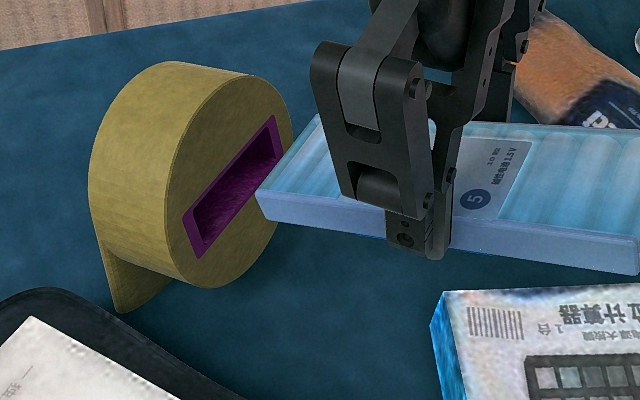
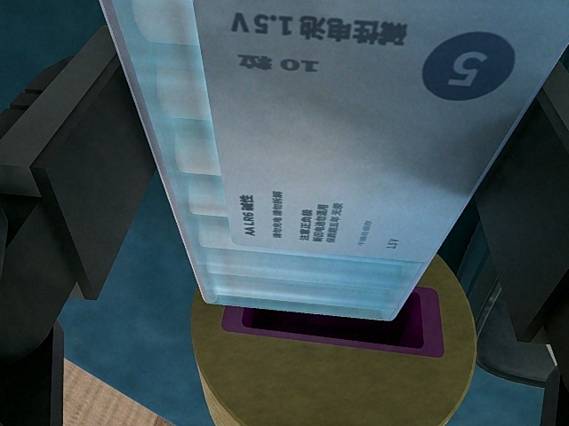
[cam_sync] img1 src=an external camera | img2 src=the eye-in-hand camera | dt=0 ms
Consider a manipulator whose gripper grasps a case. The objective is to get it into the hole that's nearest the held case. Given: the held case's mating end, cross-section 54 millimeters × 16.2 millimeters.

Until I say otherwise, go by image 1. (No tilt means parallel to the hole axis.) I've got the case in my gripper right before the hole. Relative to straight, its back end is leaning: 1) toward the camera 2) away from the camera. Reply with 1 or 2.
1

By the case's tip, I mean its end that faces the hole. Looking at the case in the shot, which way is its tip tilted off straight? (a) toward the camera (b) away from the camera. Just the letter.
b

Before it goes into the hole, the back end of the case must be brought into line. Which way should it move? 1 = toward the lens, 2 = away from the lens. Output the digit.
2

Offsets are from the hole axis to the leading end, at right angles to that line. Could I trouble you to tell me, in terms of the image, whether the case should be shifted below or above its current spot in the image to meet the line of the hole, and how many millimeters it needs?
Below, 13.9 mm

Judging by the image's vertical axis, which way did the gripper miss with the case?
Up

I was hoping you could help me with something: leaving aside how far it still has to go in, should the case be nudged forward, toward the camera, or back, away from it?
forward

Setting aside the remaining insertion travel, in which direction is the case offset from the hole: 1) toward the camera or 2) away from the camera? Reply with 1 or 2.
2

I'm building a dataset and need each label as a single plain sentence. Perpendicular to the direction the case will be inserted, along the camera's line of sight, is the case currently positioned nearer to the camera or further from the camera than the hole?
It is positioned further from the camera.

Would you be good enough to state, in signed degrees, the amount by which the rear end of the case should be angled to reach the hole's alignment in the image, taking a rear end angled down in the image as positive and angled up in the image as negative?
+7°

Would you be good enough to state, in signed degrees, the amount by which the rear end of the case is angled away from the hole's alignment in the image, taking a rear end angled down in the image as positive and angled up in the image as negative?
-7°
